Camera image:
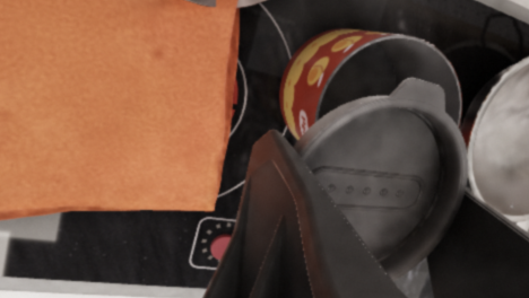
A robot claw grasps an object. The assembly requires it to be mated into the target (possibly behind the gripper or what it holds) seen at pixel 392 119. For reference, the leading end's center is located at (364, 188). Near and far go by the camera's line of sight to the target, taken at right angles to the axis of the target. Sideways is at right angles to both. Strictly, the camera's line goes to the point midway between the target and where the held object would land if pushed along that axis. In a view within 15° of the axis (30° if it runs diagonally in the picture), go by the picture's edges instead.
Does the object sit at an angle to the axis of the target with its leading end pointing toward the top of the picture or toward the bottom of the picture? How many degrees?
Up, 1°
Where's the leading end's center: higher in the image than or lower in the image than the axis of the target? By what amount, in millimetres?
Lower, 25.4 mm
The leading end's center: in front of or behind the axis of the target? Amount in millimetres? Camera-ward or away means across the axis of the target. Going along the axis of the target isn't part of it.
In front, 14.3 mm
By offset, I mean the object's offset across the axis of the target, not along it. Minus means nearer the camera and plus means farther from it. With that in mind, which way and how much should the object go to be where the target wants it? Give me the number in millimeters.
+14.3 mm
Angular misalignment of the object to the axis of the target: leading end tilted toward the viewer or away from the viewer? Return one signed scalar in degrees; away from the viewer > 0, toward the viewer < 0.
-7
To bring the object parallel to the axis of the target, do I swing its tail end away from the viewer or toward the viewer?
Toward
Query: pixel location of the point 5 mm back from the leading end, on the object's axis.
(372, 196)
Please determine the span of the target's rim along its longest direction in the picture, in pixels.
160 px
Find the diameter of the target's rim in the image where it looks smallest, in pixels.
135 px
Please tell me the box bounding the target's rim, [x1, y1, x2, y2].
[318, 38, 459, 193]
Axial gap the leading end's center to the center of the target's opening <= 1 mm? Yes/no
No
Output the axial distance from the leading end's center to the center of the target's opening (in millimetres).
31.3 mm
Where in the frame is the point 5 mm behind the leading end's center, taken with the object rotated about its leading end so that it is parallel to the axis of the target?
(371, 195)
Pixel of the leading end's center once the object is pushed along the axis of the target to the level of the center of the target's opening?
(329, 156)
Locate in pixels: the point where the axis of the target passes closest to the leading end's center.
(439, 143)
